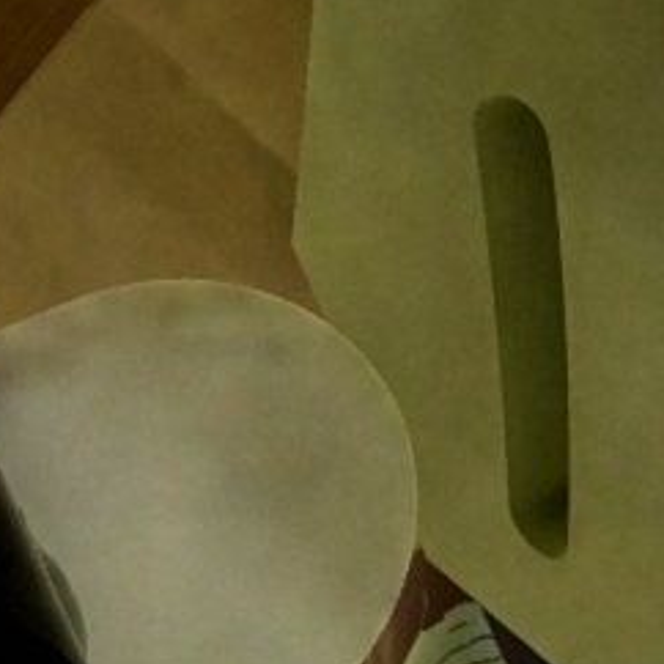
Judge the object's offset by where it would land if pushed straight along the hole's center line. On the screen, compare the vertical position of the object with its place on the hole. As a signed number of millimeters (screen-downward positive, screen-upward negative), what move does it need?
-2 mm
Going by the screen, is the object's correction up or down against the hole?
The correction is up on the screen.
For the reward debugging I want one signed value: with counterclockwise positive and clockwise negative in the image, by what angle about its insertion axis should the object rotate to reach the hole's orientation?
-4°
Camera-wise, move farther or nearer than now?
Nearer
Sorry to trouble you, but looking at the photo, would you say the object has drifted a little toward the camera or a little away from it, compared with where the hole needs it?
away
